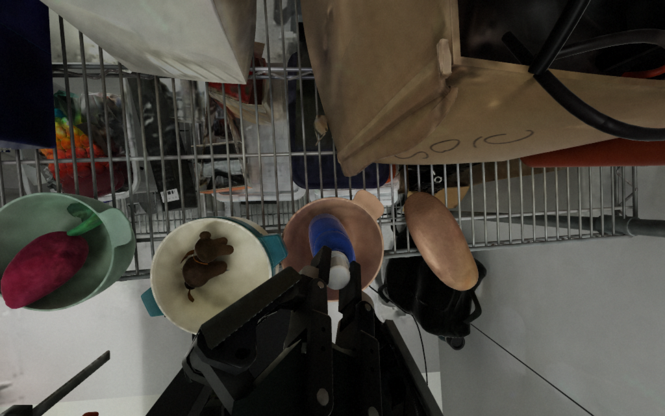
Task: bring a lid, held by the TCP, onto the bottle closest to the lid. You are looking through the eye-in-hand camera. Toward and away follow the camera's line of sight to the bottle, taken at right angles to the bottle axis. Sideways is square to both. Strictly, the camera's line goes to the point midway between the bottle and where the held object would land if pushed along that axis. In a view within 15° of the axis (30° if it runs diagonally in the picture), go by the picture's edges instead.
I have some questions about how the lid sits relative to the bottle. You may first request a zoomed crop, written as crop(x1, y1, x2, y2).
crop(290, 210, 390, 310)
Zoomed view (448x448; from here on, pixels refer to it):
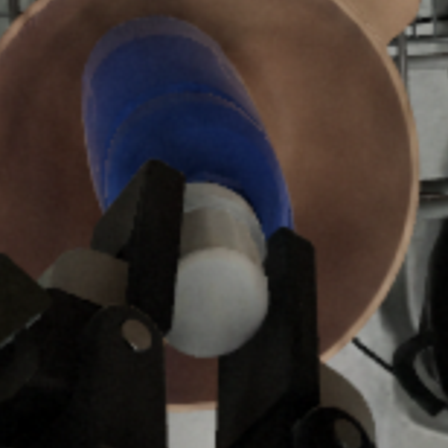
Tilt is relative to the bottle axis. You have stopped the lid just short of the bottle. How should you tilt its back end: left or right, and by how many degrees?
Right, 4°
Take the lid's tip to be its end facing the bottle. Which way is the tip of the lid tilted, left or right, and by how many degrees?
Right, 4 degrees
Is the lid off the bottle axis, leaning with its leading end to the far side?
no
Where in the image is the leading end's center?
[196, 243]
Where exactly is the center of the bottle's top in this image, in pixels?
[212, 230]
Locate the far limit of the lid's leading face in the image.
[222, 297]
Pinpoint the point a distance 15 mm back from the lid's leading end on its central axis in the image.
[206, 279]
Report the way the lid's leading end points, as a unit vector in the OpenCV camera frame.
[-0.11, -0.17, 0.98]
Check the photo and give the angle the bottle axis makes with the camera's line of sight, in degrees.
17
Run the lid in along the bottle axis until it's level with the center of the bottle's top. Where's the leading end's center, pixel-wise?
[193, 236]
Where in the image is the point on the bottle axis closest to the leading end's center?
[215, 237]
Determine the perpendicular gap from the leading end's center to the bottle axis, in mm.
4
